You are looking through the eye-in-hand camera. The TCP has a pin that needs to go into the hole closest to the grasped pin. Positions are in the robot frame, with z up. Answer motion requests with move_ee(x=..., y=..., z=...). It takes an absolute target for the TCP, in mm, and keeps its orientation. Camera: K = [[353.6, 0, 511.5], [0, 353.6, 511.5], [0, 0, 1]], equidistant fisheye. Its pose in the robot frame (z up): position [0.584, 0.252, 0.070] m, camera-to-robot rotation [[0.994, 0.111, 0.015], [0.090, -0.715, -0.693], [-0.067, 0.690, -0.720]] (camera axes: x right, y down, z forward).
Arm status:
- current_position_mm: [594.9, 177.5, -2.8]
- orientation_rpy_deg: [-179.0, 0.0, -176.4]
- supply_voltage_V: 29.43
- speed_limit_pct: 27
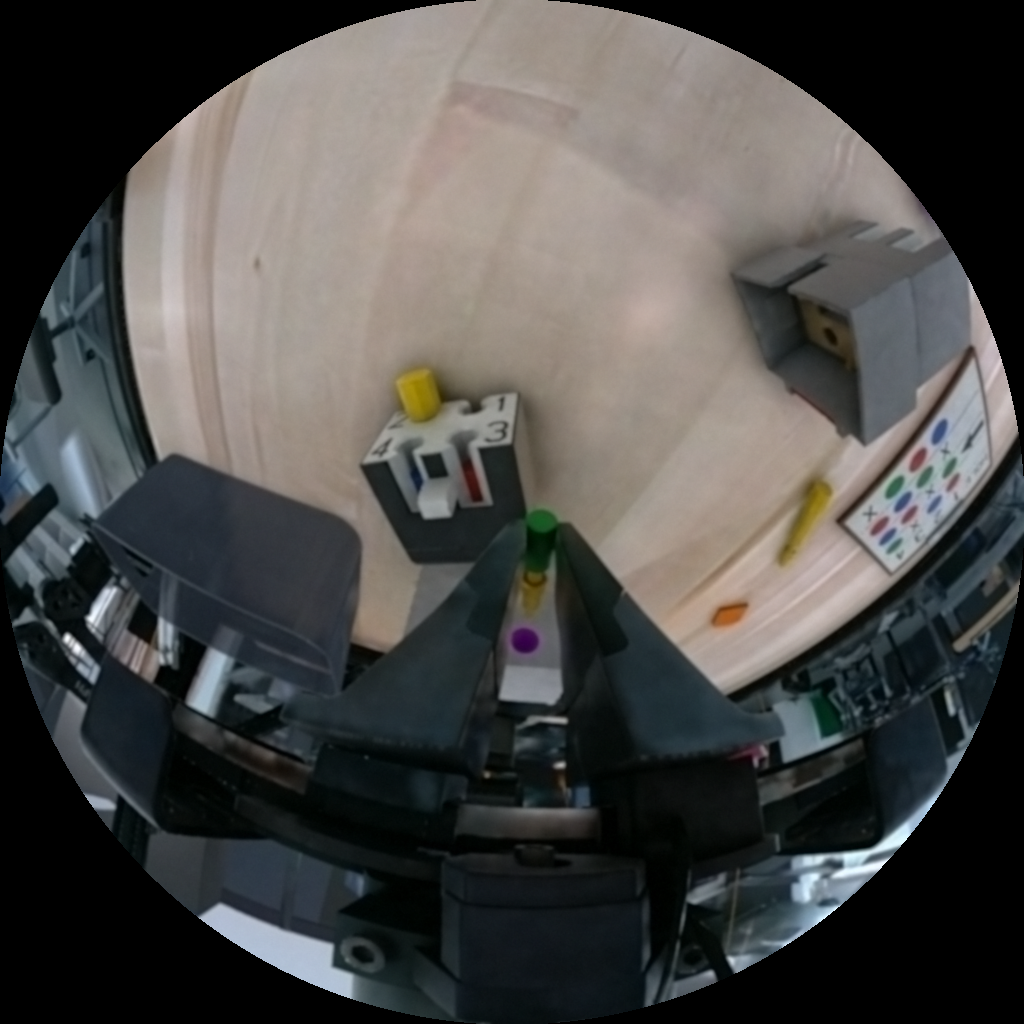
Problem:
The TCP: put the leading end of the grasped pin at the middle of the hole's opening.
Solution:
move_ee(x=596.2, y=151.7, z=-4.6)

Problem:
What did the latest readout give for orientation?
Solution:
[-179.0, 0.0, -176.4]

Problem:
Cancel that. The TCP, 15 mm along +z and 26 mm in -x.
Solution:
move_ee(x=568.9, y=177.5, z=12.2)
